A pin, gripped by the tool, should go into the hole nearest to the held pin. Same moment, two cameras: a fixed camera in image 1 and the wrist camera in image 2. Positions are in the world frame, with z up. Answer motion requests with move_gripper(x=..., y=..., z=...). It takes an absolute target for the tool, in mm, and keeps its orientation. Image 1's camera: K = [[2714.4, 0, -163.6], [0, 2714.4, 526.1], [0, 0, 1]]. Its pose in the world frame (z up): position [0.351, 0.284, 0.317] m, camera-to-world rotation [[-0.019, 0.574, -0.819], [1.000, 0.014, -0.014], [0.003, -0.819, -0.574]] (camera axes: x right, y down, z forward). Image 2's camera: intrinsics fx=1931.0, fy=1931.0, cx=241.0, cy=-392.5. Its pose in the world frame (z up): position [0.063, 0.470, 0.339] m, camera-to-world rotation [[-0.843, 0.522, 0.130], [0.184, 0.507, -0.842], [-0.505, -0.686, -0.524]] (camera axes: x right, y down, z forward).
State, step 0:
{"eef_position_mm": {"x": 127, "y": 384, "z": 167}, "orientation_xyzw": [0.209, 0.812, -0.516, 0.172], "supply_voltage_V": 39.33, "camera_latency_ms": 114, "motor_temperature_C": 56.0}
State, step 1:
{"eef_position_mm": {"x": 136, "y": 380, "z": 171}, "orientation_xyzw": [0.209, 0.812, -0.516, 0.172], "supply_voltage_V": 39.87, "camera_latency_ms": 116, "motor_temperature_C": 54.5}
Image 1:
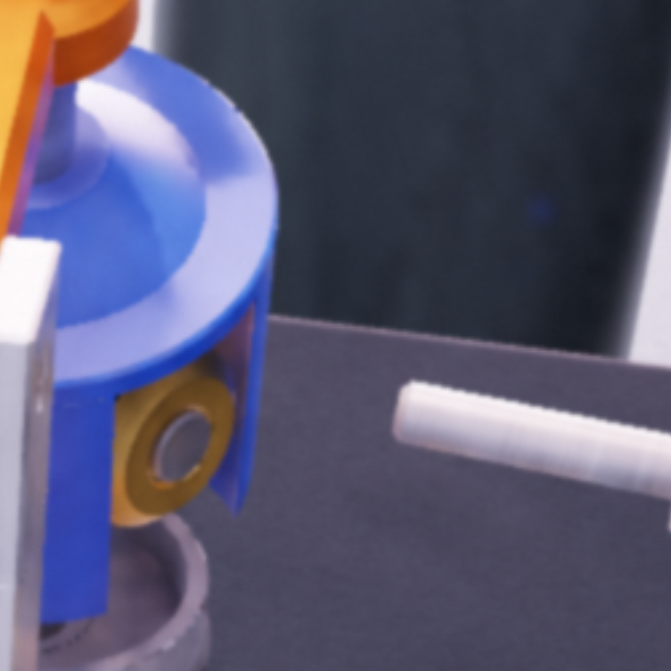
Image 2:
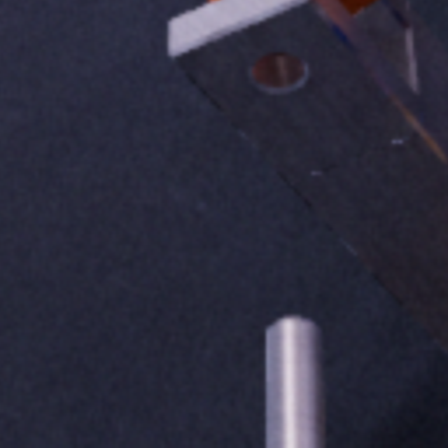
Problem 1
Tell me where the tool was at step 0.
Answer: {"x": 127, "y": 384, "z": 167}
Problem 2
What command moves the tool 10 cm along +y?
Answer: move_gripper(x=136, y=480, z=171)
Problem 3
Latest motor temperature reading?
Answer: 54.5 C
